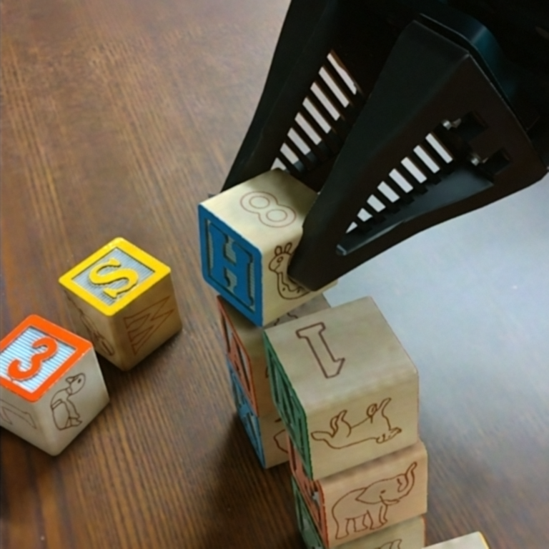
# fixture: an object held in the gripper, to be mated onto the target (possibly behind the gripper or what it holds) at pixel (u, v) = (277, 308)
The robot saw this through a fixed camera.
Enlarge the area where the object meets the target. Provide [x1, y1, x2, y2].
[160, 200, 400, 440]
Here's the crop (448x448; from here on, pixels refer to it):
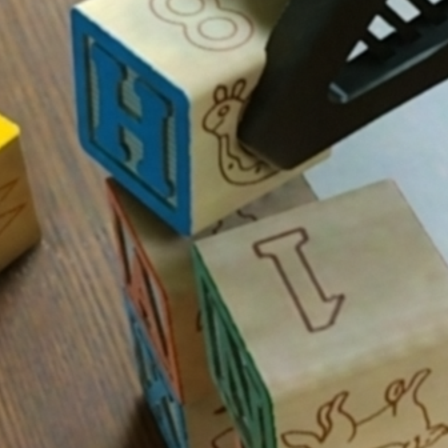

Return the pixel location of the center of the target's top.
(218, 201)

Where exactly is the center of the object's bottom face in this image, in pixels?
(204, 154)

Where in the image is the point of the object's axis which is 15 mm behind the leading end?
(203, 83)

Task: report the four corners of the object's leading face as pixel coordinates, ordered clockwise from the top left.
(77, 147), (217, 75), (331, 161), (189, 242)

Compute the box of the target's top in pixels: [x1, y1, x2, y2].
[101, 117, 340, 293]

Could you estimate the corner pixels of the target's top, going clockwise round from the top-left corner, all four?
(101, 174), (269, 117), (340, 230), (162, 293)

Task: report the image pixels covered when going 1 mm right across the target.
6.2

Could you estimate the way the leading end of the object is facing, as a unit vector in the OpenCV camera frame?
[0.00, 0.76, 0.65]

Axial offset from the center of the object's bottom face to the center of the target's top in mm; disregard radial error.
3.0 mm

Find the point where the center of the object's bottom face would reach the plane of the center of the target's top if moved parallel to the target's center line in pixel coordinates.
(206, 167)

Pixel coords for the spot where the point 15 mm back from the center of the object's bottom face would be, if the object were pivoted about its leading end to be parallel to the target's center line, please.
(195, 87)

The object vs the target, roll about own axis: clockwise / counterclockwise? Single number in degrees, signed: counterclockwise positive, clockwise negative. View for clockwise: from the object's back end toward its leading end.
18

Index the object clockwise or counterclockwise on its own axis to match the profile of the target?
clockwise

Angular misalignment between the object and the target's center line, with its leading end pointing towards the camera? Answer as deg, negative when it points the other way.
3

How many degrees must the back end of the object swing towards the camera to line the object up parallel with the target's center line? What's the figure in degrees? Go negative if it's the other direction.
3

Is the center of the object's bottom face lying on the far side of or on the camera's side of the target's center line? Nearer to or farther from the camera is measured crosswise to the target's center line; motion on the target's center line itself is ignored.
far side

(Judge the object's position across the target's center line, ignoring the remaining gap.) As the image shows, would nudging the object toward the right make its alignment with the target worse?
No

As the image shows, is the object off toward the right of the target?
No

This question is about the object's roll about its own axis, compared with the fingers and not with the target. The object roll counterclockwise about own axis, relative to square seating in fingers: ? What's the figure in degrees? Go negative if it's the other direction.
5

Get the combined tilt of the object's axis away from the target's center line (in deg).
6
